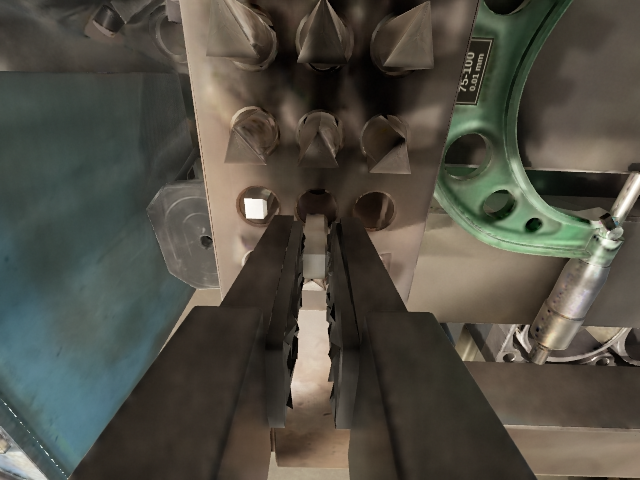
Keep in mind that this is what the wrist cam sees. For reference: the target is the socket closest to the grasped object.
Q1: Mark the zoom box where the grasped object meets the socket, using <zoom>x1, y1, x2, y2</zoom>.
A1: <zoom>270, 160, 420, 310</zoom>
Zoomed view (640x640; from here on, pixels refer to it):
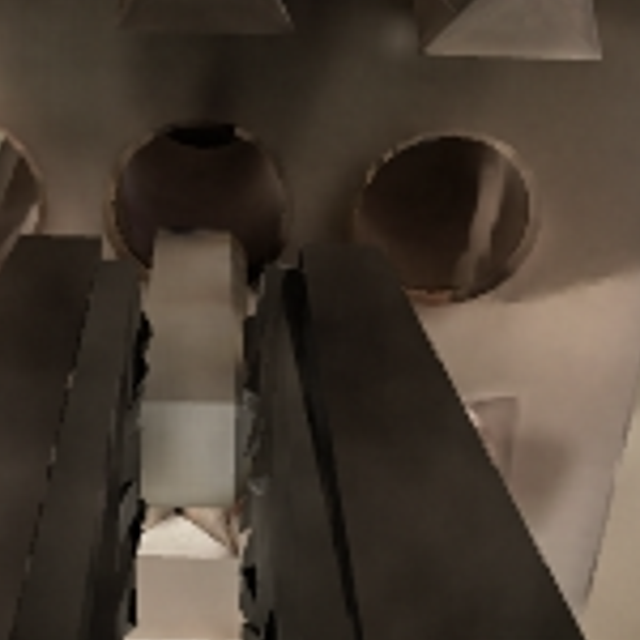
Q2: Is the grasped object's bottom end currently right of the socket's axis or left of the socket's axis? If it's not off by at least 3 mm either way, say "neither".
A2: neither
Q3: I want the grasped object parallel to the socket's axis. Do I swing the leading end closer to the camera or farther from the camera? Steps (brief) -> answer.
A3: Leading end at (200, 269)
20 mm back along its center line: (196, 397)
If it were straight, that would be at (193, 424)
The difference has a component of 26.2 px closer to the camera
At about 15.35 px/mm, that's 26.2 / 15.35 = 1.7 mm
Its rear end leans asin(1.7 / 20) = 5° that way, so its leading end points farther from the camera
Final answer: closer
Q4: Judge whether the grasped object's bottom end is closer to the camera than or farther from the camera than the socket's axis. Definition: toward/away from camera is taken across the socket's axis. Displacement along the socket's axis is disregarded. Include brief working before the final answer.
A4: Leading end at (200, 269), socket at (198, 212)
Gap along the axis ≈ 0.9 mm
Pushed straight in, it lands at (200, 264)
Its miss has a component of 51.9 px farther from the camera
Scale that way ≈ 13.22 px/mm
Offset = 51.9 / 13.22 = 3.9 mm
Final answer: farther
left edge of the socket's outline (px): (110, 207)
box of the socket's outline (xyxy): [112, 128, 285, 290]
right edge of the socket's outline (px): (286, 216)
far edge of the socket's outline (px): (194, 290)
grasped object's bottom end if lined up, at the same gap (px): (198, 217)
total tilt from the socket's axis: 5°
